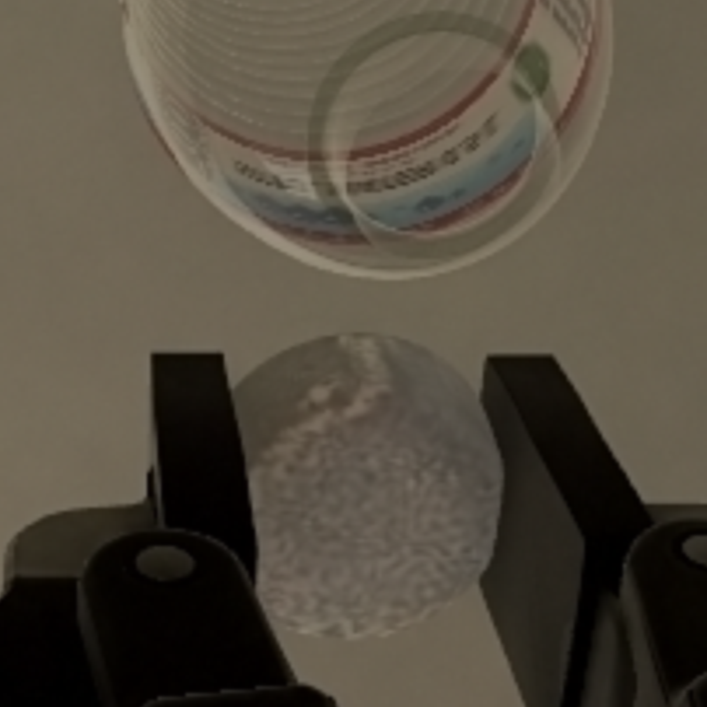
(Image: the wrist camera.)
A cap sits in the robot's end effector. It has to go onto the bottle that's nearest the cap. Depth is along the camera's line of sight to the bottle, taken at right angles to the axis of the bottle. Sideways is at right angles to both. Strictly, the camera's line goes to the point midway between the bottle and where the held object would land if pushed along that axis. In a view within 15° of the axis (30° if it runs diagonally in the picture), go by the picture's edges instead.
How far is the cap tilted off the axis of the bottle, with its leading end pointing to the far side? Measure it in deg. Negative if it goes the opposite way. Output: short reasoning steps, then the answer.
If it were straight, the cap would be seen about 31° from end-on
It's seen about 32° from end-on
Its tail end leans 32 - 31 = 1° to the far side, so its leading end points to the near side
So: -1
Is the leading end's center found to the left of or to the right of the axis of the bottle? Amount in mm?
Left, 20.3 mm
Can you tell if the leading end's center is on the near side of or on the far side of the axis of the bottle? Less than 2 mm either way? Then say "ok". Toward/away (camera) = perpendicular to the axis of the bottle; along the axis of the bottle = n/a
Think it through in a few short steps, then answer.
Leading end at (346, 461), bottle at (454, 173)
Gap along the axis ≈ 16.8 mm
Pushed straight on, it lands at (324, 381)
Its miss has a component of 144.7 px to the far side
Scale that way ≈ 8.7 px/mm
Offset = 144.7 / 8.7 = 16.6 mm
So: Far side
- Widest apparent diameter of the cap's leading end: 292 px
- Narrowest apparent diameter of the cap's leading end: 245 px
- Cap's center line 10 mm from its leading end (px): (361, 516)
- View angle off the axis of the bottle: 24 deg
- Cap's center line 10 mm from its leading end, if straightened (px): (360, 515)
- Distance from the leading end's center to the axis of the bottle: 26.3 mm
